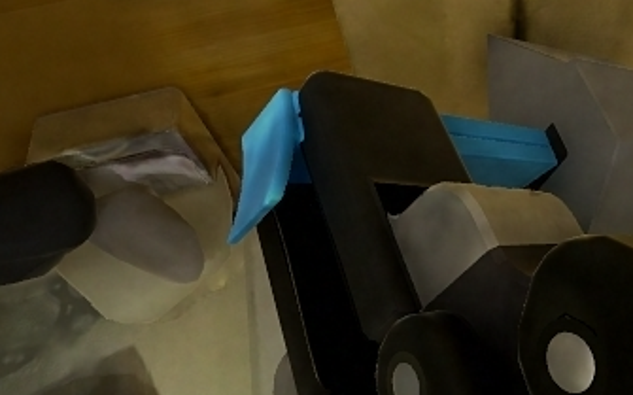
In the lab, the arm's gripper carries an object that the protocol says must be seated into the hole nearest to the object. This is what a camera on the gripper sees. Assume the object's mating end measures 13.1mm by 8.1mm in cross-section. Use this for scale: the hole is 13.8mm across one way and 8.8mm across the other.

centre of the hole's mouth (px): (542, 159)
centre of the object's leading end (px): (529, 162)
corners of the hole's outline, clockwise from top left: (552, 121), (568, 154), (533, 195), (519, 163)
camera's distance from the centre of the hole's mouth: 12.1 cm
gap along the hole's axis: 3.2 mm
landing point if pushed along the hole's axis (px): (542, 163)
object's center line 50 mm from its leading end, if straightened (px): (278, 141)
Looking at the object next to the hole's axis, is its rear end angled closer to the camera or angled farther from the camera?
closer
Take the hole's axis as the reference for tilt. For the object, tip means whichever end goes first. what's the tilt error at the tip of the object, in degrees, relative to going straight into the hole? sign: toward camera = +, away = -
-13°
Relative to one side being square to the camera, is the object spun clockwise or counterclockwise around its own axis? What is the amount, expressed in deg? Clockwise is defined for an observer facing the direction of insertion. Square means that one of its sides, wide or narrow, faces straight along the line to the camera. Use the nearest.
counterclockwise, 34 degrees
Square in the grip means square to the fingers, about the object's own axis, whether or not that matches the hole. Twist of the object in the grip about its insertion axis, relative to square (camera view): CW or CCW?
CW
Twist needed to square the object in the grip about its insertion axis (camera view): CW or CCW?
CCW
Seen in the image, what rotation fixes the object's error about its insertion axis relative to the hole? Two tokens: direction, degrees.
anticlockwise 8
